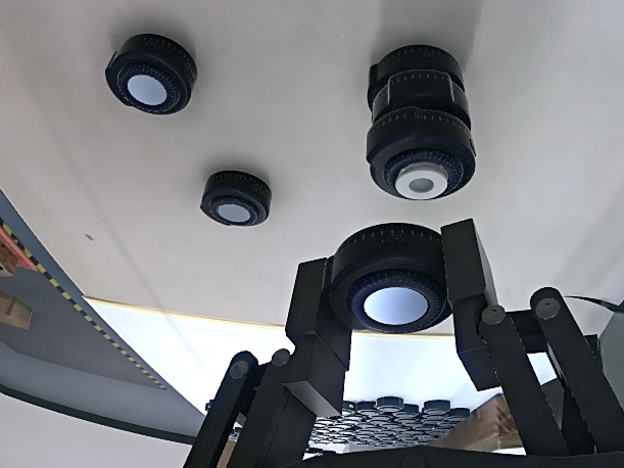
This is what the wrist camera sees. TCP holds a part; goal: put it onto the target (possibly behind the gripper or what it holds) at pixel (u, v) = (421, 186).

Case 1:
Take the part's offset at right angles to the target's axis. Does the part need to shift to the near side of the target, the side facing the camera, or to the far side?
far

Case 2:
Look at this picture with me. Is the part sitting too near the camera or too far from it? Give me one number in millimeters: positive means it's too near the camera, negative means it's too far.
+6 mm

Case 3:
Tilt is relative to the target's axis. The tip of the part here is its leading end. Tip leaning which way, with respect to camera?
Away from the camera.

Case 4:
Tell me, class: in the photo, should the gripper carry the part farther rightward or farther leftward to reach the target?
It should carry it farther rightward.
